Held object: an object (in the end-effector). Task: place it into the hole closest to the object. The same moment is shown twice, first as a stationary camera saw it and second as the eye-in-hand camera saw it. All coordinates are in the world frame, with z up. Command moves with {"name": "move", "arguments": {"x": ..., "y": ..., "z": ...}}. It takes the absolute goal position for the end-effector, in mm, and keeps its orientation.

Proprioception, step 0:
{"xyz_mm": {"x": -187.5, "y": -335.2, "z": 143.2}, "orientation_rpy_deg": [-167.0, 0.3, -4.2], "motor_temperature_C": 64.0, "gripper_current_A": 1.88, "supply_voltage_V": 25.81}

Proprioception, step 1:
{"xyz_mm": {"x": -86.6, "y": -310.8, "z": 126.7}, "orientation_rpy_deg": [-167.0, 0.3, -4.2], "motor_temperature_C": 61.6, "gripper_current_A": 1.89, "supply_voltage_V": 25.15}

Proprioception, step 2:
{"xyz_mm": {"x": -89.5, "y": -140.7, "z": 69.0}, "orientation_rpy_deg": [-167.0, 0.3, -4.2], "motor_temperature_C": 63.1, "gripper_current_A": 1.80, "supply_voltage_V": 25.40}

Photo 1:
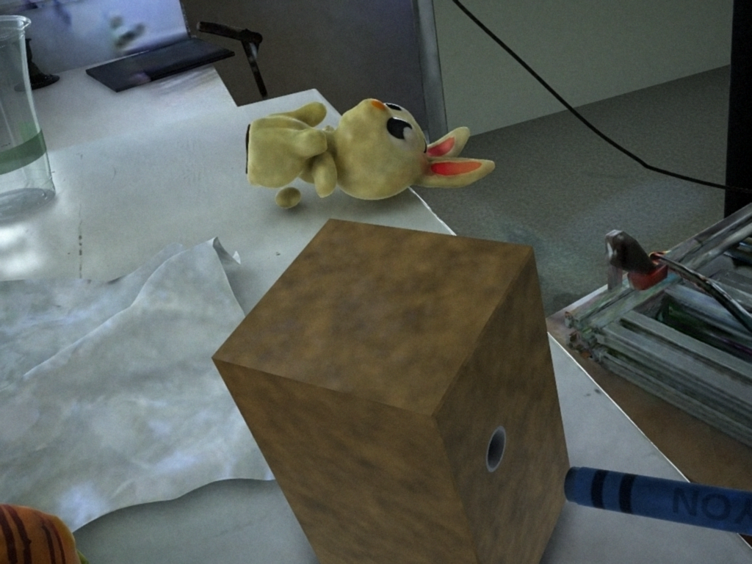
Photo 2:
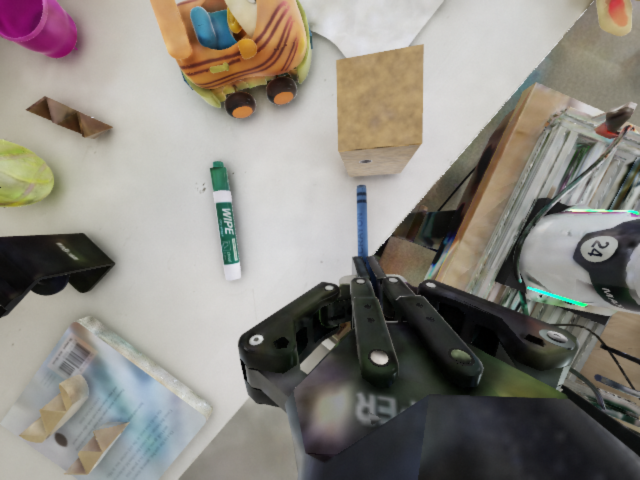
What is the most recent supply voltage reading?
25.40 V
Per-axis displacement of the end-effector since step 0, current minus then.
{"x": 98.0, "y": 194.5, "z": -74.2}
